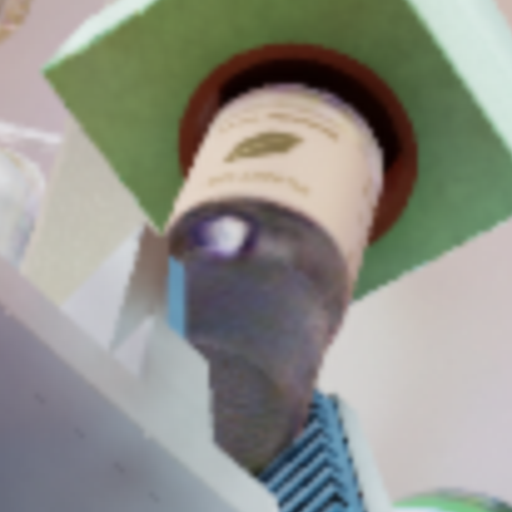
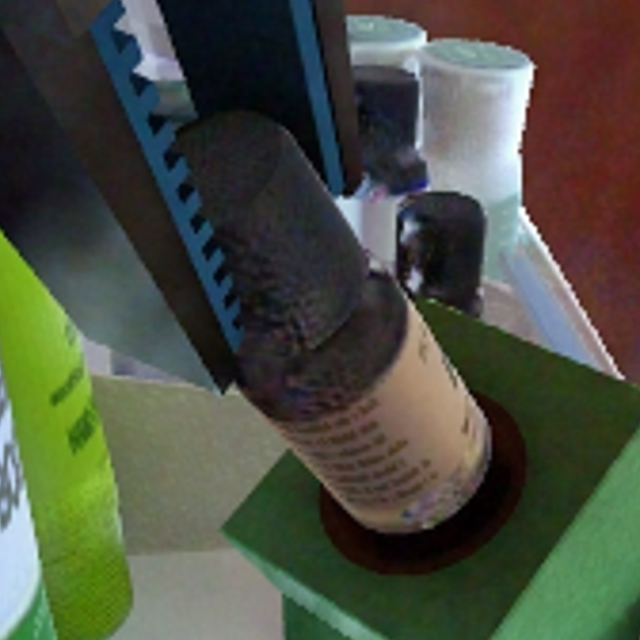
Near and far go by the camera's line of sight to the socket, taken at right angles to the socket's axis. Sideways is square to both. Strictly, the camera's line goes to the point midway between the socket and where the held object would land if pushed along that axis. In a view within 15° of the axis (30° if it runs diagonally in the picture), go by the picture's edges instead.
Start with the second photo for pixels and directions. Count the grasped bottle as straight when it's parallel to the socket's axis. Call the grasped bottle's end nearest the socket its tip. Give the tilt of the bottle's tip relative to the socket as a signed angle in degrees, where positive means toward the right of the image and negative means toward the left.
+4°
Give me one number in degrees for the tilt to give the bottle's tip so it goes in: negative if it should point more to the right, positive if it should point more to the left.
+4°
